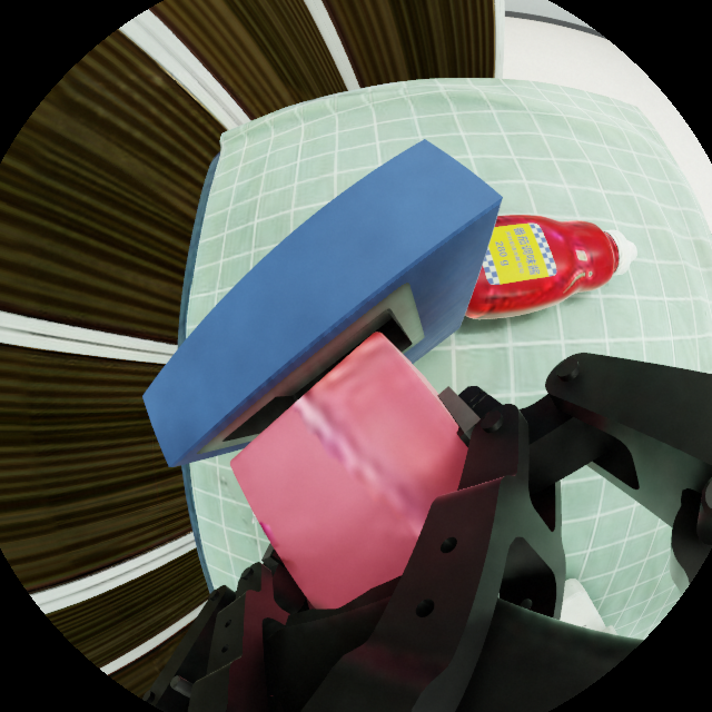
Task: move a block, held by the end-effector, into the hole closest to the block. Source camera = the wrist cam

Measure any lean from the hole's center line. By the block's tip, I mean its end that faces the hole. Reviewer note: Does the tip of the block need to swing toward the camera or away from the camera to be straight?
The tip needs to swing 11.0° toward the camera.

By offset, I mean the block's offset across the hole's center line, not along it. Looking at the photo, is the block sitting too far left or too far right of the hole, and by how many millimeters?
Too far left, 4.3 mm

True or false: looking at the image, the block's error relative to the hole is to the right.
False

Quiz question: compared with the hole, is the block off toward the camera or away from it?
Away from it

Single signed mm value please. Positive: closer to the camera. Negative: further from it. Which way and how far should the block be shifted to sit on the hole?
3.7

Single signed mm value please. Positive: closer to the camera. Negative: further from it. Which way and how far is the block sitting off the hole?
-3.7
